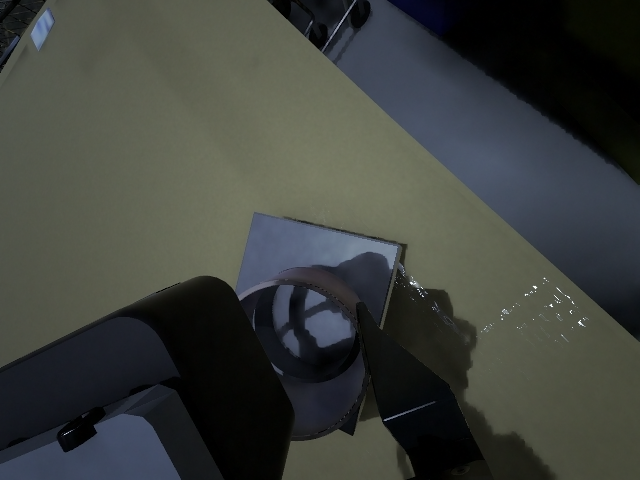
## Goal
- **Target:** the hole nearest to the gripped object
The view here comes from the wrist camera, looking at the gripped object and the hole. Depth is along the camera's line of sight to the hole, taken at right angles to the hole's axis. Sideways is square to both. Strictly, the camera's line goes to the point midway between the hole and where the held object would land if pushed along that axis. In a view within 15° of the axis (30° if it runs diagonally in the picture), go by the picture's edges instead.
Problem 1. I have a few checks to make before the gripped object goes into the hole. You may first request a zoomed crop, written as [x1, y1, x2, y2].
[180, 200, 420, 440]
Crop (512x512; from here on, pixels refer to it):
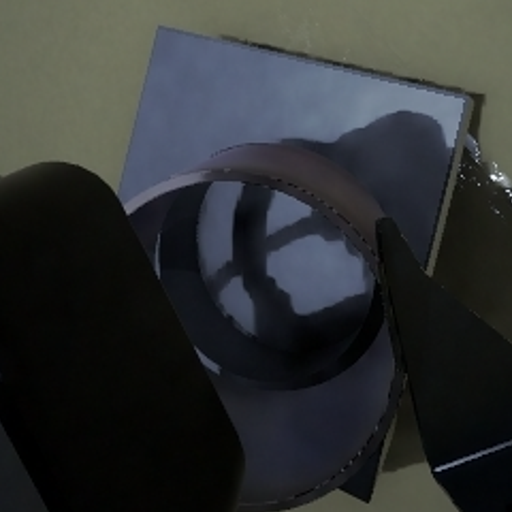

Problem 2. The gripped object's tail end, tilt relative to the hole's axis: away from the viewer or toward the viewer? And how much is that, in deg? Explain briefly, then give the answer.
Leading end at x=270, y=271
30 mm back along its center line: x=247, y=311
If it were straight, that would be at x=228, y=298
The difference has a component of 9.4 px toward the viewer
At about 3.38 px/mm, that's 9.4 / 3.38 = 2.8 mm
Its tail end leans asin(2.8 / 30) = 5° that way, so its leading end points away from the viewer
So: Toward, 5 deg

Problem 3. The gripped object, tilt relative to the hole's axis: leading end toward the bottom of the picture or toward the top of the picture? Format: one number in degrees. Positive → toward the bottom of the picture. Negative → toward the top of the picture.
-10

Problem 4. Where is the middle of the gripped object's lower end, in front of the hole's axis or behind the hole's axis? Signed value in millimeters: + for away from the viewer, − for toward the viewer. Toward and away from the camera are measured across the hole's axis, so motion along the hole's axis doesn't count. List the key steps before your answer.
Leading end at x=270, y=271, hole at x=259, y=260
Gap along the axis ≈ 18.2 mm
Pushed straight in, it lands at x=289, y=259
Its miss has a component of 26.7 px toward the viewer
Scale that way ≈ 2.64 px/mm
Offset = 26.7 / 2.64 = 10.1 mm
So: -10.1

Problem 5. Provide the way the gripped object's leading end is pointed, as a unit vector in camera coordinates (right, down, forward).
[0.15, -0.03, 0.99]
